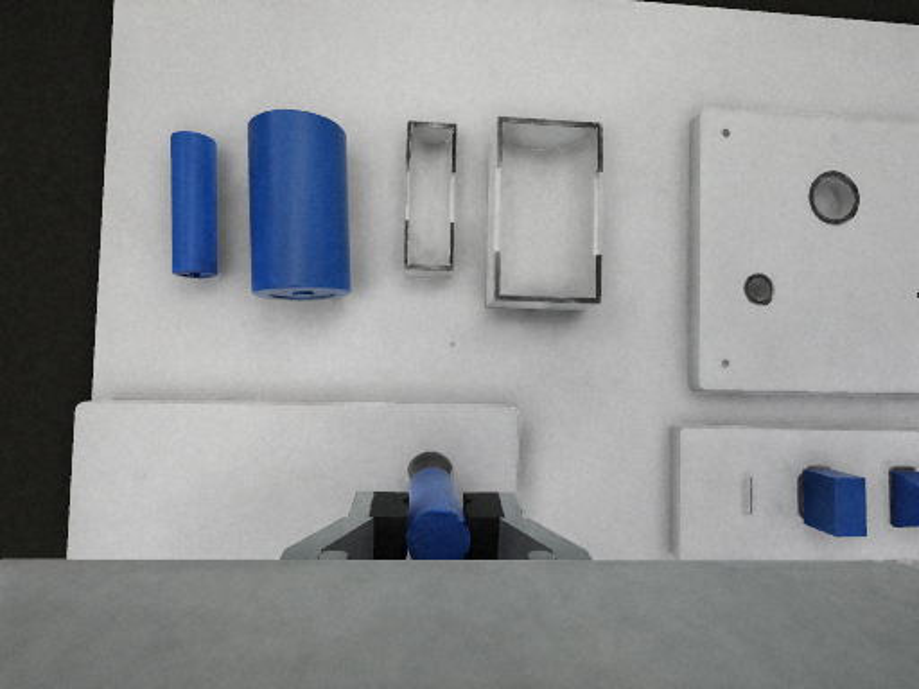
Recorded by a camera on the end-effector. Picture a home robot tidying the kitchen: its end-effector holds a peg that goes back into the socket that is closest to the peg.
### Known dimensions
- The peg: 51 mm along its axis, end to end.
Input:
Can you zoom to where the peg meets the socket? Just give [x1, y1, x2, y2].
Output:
[350, 370, 530, 550]
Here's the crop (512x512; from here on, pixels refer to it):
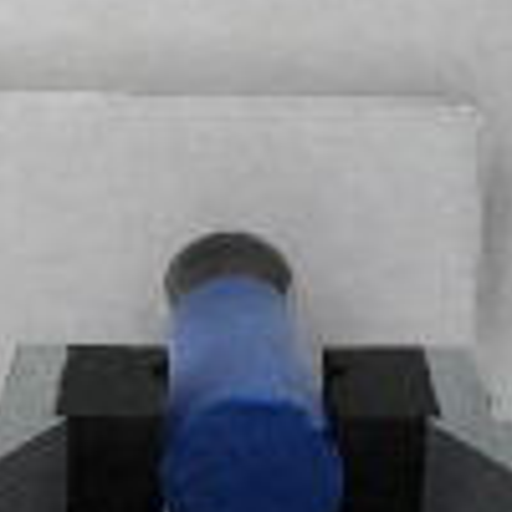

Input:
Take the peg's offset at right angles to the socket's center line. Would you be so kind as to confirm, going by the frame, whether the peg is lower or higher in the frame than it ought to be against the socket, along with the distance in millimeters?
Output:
Lower, 4 mm

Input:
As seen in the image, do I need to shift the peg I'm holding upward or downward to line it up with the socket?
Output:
upward

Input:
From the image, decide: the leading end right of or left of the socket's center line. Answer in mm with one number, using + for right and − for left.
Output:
1

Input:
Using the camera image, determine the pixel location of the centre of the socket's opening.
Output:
[227, 300]

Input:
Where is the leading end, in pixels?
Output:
[233, 338]

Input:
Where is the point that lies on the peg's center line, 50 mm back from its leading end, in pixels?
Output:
[250, 482]

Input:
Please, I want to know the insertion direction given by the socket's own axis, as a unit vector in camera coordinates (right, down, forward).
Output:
[-0.09, 0.04, 1.00]

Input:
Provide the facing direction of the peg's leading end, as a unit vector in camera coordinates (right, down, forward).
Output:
[-0.09, 0.03, 1.00]

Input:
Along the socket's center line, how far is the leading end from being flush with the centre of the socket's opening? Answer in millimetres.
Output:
Unclear when looking along the axis: about 0 to 17 mm. A look from the side would settle it.

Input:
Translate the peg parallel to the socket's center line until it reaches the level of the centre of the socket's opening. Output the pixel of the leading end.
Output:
[232, 332]
